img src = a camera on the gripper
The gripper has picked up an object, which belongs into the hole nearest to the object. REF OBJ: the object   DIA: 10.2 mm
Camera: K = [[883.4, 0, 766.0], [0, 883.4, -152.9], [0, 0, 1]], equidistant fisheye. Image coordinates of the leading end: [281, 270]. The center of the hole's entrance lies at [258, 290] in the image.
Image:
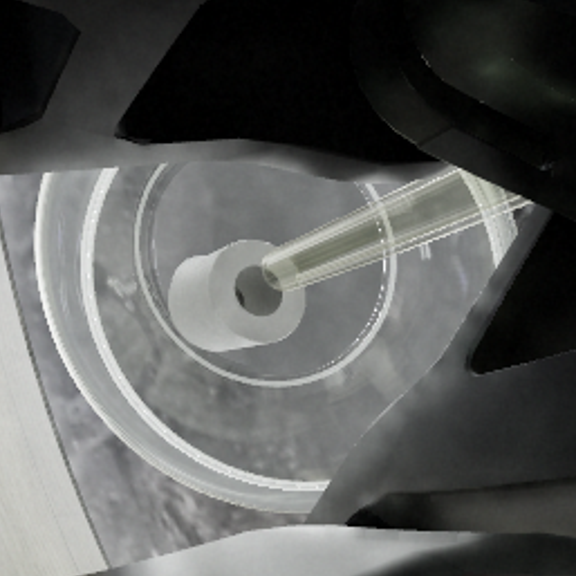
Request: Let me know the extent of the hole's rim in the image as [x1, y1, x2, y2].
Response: [234, 265, 282, 316]

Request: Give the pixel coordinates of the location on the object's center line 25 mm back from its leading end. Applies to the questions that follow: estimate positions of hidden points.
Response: [318, 255]

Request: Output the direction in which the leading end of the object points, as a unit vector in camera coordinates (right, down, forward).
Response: [-0.73, 0.49, 0.47]

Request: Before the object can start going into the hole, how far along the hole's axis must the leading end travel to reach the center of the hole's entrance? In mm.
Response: 1.2 mm

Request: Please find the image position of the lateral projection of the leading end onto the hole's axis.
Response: [260, 290]

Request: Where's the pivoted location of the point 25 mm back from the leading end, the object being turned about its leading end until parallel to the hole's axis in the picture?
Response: [322, 254]

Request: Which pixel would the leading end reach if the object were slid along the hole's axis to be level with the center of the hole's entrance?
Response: [279, 270]

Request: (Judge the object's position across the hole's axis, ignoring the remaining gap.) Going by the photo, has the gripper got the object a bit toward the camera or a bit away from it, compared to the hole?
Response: A bit away from the camera, 7.2 mm.

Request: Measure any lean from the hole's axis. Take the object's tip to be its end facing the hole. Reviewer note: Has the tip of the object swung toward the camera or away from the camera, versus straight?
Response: The tip has swung 2.2° away from the camera.

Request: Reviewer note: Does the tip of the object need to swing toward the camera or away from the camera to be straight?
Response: The tip needs to swing 2.2° toward the camera.

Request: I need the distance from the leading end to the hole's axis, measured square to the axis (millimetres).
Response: 7.8
